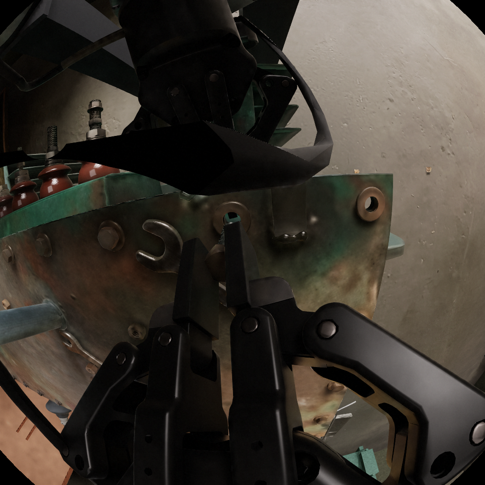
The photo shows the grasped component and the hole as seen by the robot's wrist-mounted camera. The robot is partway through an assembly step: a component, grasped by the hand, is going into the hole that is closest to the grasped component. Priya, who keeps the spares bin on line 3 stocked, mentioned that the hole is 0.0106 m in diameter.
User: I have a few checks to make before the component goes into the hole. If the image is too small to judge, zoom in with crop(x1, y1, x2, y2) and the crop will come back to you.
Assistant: crop(190, 170, 290, 270)
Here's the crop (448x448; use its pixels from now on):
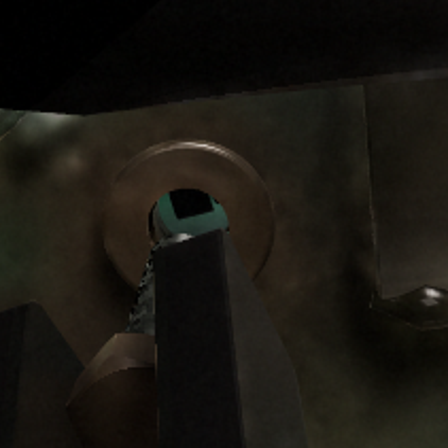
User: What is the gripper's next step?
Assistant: Move the component 4.1 mm toward the viewer. Then push it straight in.
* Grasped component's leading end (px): (181, 263)
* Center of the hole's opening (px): (187, 227)
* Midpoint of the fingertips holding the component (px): (141, 355)
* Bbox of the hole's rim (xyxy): [146, 188, 228, 266]
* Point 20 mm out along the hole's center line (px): (175, 274)
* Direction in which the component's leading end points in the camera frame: [0.02, -0.39, 0.92]
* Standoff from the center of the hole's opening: 3.4 mm
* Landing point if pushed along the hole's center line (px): (183, 256)
